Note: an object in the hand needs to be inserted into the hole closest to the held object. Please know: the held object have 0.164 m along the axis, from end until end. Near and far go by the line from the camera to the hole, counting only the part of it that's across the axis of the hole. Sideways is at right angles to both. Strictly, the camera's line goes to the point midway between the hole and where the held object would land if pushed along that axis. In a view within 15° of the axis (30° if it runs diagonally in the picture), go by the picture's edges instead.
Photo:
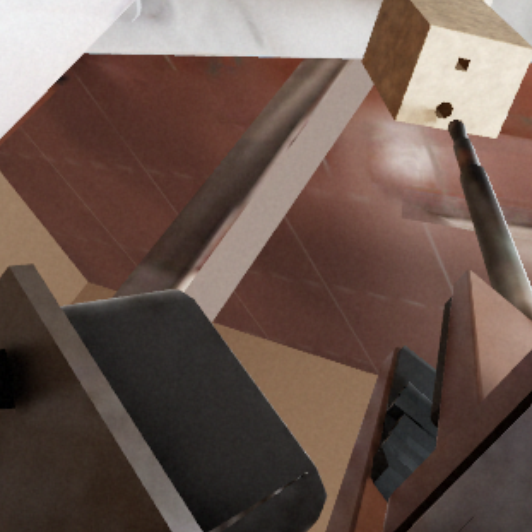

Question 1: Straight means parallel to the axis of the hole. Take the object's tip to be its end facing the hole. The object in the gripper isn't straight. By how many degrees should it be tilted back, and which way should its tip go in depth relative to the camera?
17°, tip toward the camera
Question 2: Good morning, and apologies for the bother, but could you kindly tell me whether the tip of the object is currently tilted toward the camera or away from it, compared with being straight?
Away
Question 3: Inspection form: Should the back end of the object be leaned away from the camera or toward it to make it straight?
The back end should be leaned 17° away from the camera.
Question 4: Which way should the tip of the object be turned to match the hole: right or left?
Left
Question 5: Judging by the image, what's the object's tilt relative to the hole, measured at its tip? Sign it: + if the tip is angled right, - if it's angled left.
6°
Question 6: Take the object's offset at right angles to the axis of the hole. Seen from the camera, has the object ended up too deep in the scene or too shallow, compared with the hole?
Too deep
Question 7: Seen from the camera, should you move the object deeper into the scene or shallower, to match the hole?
Shallower
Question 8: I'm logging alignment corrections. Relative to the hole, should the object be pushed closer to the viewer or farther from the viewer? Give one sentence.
It should be pushed closer to the viewer.
